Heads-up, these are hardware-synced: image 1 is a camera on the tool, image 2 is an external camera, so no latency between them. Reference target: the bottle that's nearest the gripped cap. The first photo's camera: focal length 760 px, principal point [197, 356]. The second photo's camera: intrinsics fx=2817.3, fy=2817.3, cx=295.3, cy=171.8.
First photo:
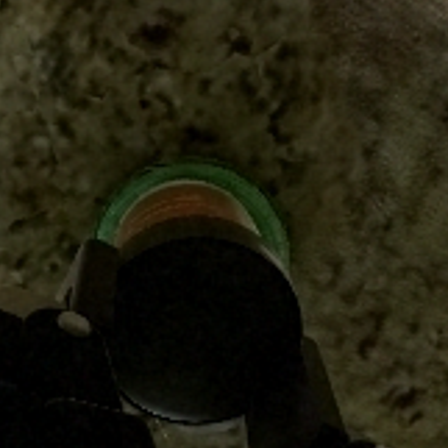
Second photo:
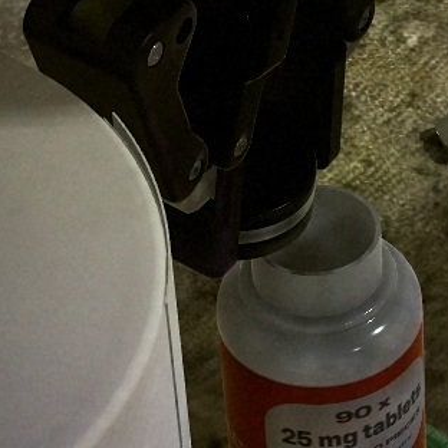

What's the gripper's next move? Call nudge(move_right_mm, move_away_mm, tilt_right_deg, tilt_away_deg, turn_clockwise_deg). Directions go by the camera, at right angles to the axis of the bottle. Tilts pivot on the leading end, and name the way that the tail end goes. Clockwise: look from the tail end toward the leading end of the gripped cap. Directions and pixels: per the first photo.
nudge(0.2, 19.8, 2, -6, 0)
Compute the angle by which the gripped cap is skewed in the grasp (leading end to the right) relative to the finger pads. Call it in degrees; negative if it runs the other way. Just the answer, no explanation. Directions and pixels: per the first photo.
0
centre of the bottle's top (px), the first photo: [205, 372]
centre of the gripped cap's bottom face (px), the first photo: [195, 307]
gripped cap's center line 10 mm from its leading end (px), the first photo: [197, 330]
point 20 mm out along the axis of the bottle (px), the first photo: [212, 413]
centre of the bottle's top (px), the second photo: [314, 229]
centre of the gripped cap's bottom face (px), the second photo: [228, 201]
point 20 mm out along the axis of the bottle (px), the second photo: [310, 167]
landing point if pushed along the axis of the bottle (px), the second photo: [231, 235]
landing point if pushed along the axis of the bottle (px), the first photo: [192, 290]
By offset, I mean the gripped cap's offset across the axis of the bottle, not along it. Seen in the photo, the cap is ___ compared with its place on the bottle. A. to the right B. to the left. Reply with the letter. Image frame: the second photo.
B
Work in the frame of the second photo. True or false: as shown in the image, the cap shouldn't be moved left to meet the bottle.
True
